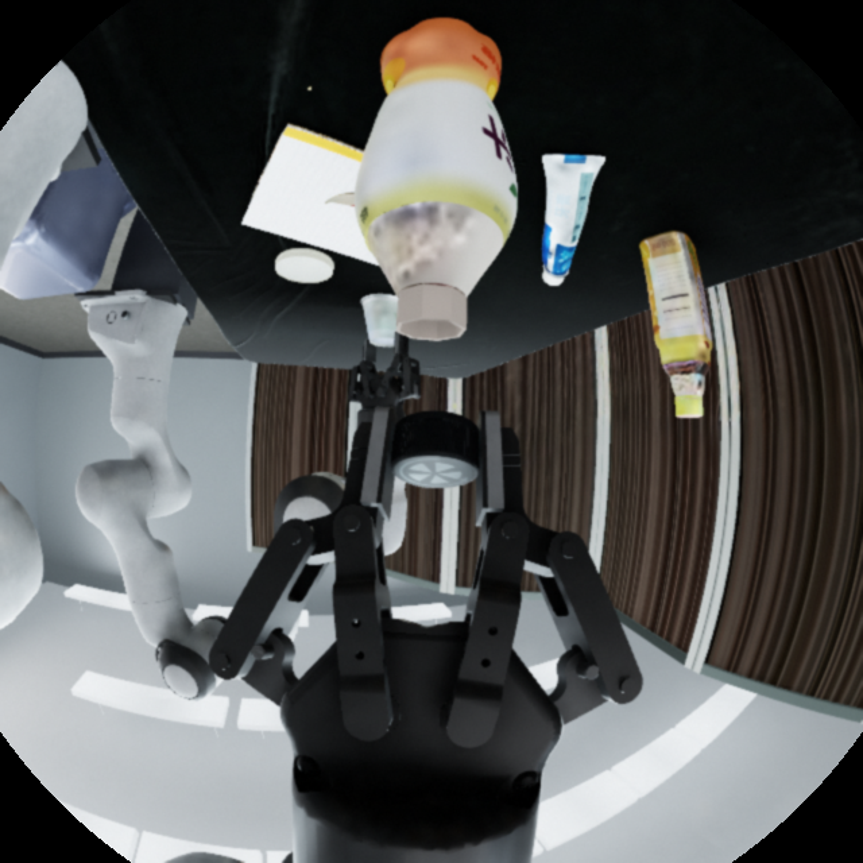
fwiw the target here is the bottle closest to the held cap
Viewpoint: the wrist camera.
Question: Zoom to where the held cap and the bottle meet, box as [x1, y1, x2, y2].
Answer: [330, 290, 540, 500]
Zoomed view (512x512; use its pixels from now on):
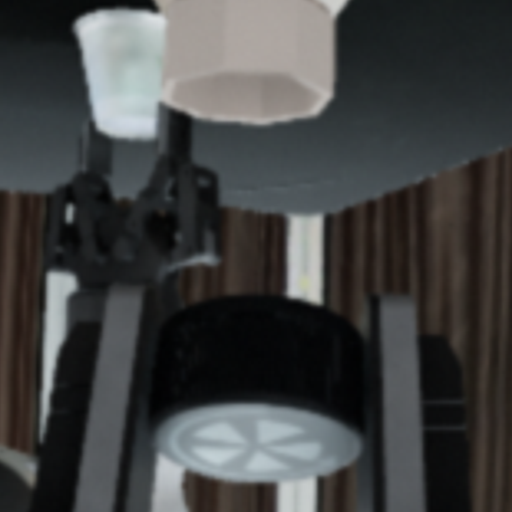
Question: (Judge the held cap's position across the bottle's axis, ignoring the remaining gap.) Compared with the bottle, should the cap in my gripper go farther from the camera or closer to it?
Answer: It should go closer to the camera.
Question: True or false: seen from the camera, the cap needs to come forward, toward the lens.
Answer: True
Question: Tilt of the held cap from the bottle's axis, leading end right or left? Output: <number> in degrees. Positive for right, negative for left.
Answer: 0.9
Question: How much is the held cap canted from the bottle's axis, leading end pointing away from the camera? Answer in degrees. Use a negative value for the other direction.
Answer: 27.2
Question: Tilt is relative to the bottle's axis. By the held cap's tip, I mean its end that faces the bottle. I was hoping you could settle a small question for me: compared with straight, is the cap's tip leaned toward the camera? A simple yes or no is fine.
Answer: No
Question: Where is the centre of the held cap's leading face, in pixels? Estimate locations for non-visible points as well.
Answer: [260, 349]
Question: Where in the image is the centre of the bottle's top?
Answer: [244, 98]
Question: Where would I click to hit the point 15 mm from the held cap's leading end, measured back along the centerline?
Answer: [256, 440]
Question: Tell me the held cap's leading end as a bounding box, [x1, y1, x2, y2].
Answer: [156, 292, 365, 396]
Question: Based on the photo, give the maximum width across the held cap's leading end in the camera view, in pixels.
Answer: 209 px
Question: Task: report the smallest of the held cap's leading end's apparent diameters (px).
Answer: 102 px
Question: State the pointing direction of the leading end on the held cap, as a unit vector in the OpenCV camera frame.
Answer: [0.05, -0.87, 0.49]
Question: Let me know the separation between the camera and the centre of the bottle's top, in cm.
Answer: 13.1 cm
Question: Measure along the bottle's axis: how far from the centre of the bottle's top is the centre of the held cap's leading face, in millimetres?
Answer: 36 mm
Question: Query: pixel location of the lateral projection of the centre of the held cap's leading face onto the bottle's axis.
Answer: [235, 346]
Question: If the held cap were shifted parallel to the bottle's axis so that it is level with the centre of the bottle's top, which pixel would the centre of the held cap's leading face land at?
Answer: [267, 118]
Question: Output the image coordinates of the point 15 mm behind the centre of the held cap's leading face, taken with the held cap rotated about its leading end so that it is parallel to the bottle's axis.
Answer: [256, 448]
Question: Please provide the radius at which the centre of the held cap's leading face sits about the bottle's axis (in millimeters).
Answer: 10 mm
